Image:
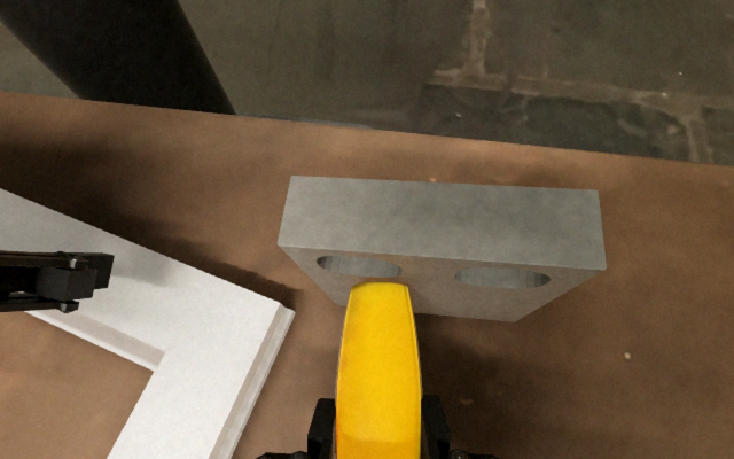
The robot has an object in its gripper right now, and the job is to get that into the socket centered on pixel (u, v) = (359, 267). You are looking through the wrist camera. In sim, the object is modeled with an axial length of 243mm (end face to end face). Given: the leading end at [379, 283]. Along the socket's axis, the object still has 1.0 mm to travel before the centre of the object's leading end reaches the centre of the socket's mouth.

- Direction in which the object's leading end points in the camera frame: [0.02, -0.89, 0.46]
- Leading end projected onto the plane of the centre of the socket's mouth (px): [379, 281]
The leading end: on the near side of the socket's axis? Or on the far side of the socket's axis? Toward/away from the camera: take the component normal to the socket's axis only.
Far side
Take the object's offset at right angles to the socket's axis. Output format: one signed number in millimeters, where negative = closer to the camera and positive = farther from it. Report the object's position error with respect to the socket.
19.3
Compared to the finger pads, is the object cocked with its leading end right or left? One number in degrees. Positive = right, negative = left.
-1
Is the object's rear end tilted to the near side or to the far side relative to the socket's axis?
Near side
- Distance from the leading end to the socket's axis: 21.2 mm
